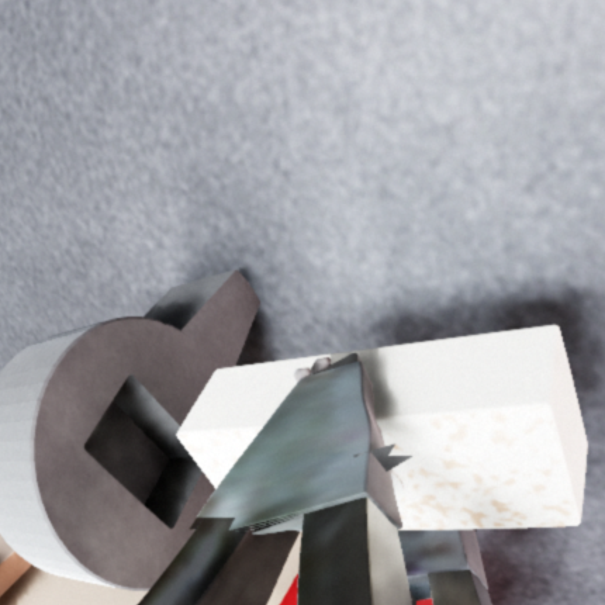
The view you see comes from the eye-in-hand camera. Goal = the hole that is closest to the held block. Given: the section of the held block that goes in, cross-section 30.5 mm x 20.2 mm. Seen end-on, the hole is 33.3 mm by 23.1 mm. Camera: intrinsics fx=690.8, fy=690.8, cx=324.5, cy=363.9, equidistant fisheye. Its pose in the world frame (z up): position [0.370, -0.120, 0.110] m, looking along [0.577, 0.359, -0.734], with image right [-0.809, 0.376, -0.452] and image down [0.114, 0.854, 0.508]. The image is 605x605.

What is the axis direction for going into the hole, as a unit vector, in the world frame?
[1.00, 0.00, 0.00]
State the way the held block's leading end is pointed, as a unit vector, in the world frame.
[1.00, -0.05, 0.08]
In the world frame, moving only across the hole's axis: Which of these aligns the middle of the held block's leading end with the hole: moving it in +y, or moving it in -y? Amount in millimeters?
-y, 0.3 mm
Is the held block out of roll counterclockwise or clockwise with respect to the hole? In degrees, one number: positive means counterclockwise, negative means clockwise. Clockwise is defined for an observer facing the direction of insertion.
-4.7
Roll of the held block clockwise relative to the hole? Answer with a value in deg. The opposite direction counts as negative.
4.7
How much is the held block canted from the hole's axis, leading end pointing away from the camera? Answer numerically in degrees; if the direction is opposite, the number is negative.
-5.6
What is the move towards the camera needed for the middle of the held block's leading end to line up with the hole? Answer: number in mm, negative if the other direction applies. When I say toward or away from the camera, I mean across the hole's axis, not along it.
0.6
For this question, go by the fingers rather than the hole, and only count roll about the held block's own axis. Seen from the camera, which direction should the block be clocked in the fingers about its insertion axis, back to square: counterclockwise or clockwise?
counterclockwise
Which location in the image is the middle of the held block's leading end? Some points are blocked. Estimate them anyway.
[229, 450]
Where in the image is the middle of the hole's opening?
[151, 453]
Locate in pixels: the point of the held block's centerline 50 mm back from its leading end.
[448, 437]
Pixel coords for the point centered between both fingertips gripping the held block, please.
[390, 392]
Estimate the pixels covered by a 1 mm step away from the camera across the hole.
3.1
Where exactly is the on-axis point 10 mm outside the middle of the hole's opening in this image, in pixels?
[178, 452]
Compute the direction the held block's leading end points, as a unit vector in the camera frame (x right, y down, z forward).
[-0.86, 0.11, 0.50]
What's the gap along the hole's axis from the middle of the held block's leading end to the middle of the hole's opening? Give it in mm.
26.3 mm
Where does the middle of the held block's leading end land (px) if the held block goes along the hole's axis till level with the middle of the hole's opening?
[152, 453]
